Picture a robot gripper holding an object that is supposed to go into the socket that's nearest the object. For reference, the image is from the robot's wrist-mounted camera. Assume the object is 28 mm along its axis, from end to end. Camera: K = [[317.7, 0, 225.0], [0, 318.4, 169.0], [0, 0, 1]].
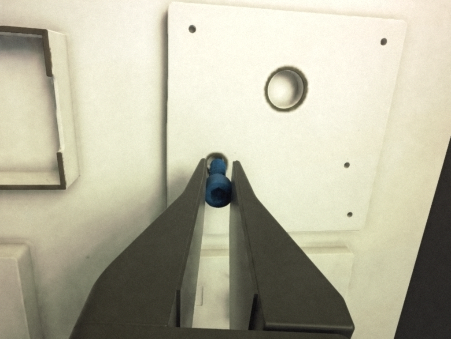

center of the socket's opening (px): [216, 164]
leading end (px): [217, 165]
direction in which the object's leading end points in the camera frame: [-0.02, -0.46, 0.89]
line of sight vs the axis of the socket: 19 deg
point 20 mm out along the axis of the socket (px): [221, 178]
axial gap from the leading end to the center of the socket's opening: 1.6 mm
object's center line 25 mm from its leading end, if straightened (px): [224, 184]
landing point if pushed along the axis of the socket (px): [217, 165]

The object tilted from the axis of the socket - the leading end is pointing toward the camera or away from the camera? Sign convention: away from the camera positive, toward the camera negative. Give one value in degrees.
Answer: -6

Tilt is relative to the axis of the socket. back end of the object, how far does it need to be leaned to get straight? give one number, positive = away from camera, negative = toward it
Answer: -6°

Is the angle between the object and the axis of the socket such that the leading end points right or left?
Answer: right

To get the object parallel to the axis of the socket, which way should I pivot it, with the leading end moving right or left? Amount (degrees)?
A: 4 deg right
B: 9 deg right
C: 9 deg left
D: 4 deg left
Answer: C
